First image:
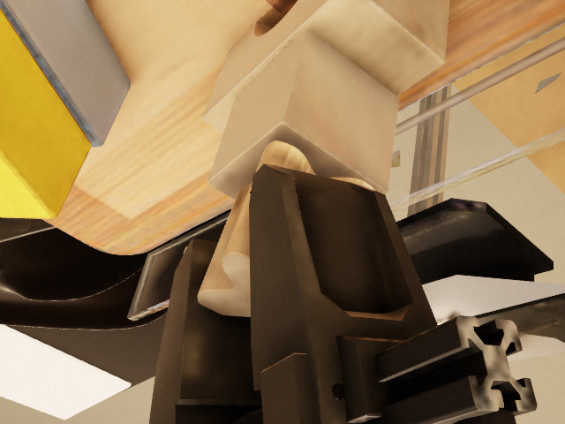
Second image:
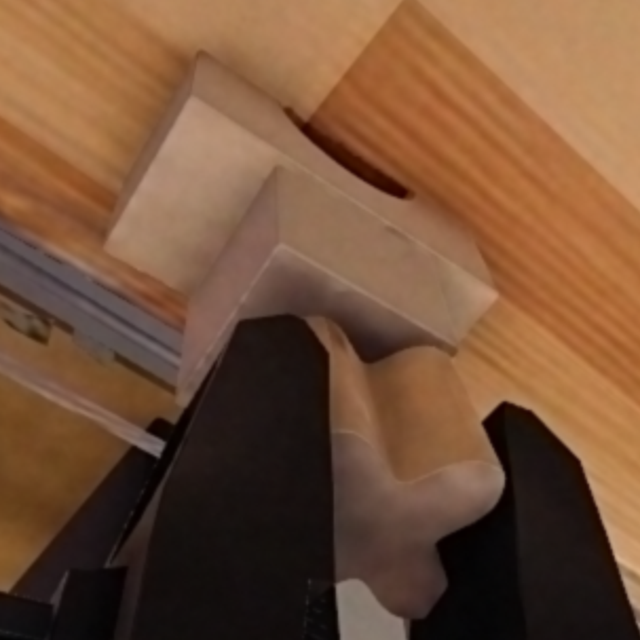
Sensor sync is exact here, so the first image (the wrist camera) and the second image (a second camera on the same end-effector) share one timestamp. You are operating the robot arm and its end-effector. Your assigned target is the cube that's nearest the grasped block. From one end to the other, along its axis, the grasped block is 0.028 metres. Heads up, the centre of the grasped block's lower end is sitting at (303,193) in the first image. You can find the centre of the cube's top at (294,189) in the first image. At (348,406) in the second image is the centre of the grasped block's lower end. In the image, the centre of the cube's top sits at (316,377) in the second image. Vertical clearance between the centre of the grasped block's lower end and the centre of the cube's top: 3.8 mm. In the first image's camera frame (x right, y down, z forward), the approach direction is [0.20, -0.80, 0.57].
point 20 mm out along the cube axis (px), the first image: (275,266)
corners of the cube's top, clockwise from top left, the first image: (204,184), (281,121), (391,194), (304,242)
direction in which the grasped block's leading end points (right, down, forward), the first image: [0.25, -0.76, 0.60]
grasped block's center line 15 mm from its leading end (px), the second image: (363,468)
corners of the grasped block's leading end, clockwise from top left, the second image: (293,307), (459,352), (395,490), (240,457)
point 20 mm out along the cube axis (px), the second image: (324,465)
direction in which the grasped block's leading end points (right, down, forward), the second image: [-0.14, -0.55, 0.82]
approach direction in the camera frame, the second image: [-0.09, -0.60, 0.79]
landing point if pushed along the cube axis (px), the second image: (345,391)
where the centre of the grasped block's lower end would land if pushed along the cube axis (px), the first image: (307,179)

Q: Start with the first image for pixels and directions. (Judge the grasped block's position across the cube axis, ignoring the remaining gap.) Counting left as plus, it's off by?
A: -2.3 mm

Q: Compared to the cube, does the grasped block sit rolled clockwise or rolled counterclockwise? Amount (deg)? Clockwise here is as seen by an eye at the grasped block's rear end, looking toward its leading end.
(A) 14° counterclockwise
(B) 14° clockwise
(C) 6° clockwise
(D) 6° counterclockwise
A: A

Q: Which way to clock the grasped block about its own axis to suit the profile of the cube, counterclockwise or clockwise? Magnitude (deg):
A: 14° clockwise

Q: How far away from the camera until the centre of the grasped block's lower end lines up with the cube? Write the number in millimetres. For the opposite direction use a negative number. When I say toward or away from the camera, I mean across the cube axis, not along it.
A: 4.4

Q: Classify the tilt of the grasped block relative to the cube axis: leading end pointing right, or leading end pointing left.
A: right

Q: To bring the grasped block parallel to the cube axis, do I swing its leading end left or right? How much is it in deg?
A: 4° left

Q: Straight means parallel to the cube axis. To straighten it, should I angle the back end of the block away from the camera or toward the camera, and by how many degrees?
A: Away from the camera, 2 degrees

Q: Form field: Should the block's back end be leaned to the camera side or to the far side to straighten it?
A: The back end should be leaned 2° to the far side.
